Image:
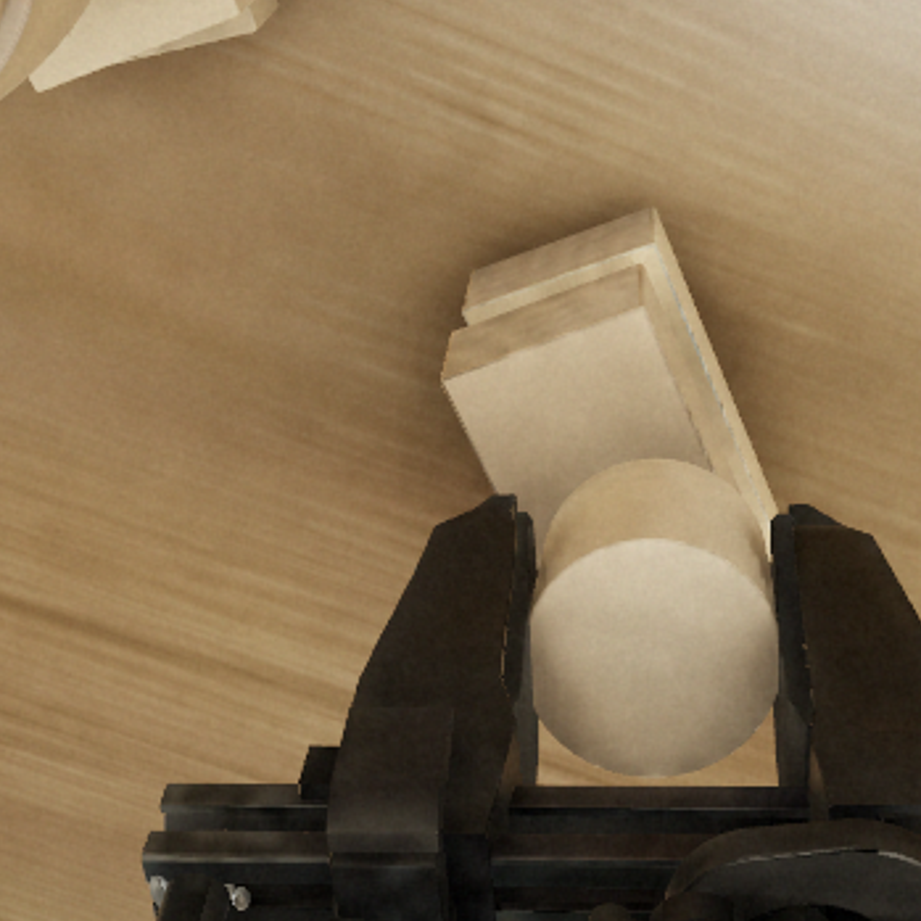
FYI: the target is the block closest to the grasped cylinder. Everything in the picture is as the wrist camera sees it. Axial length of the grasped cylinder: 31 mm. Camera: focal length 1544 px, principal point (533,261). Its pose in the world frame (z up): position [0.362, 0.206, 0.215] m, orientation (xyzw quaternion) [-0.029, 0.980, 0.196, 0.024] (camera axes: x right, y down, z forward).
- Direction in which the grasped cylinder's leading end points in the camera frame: [0.08, -0.16, 0.98]
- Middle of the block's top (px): (622,523)
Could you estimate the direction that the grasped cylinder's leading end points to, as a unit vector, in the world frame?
[-0.04, 0.23, -0.97]
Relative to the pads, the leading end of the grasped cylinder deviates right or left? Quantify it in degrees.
0 degrees
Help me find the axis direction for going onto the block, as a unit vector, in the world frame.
[0.00, 0.00, -1.00]
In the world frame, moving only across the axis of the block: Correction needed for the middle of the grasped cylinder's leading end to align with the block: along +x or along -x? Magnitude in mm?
+x, 4 mm
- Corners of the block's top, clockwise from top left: (436,378), (644,304), (797,659), (603,718)
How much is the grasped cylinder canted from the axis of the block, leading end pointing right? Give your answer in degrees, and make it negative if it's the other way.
1
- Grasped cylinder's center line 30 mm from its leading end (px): (653,655)
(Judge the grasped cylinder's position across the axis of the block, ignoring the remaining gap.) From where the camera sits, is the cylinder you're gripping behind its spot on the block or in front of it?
In front
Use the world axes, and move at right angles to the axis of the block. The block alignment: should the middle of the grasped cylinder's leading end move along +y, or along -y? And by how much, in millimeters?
+y, 3 mm
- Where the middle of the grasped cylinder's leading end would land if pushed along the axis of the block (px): (653,507)
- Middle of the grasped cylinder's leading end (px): (654,561)
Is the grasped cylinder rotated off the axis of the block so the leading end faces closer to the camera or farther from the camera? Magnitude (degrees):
Farther, 14 degrees
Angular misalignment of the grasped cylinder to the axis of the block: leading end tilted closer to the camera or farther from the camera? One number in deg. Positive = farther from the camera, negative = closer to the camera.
14
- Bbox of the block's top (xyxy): [436, 304, 797, 718]
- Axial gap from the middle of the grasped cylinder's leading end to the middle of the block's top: 13 mm
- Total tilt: 14 degrees
